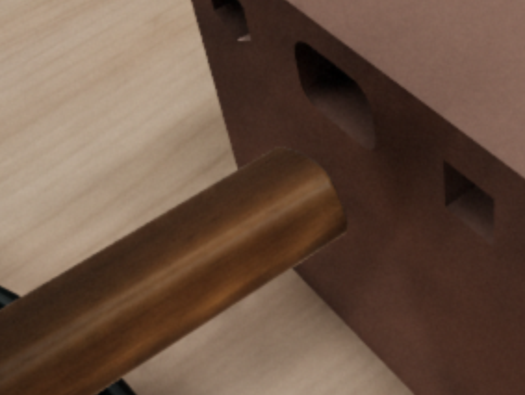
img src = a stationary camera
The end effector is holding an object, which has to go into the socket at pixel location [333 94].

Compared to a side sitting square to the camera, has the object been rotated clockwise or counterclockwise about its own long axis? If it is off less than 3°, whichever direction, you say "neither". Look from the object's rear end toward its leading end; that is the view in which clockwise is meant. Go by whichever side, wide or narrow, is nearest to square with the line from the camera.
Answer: Clockwise

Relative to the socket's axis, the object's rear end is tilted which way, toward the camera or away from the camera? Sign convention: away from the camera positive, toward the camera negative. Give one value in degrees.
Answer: 0

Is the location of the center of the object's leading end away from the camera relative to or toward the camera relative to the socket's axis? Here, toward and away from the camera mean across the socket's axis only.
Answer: Toward

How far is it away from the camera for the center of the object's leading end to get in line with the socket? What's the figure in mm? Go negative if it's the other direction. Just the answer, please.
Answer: 7.2

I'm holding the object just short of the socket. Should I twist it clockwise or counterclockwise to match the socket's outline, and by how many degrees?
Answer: Clockwise, 18 degrees.

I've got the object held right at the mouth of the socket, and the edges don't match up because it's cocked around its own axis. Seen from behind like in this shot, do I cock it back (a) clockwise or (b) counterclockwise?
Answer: a

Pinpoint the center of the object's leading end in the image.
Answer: [318, 184]

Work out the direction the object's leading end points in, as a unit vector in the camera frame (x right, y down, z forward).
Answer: [0.75, -0.47, 0.46]

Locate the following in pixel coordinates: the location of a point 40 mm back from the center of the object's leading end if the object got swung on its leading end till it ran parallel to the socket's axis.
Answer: [45, 357]
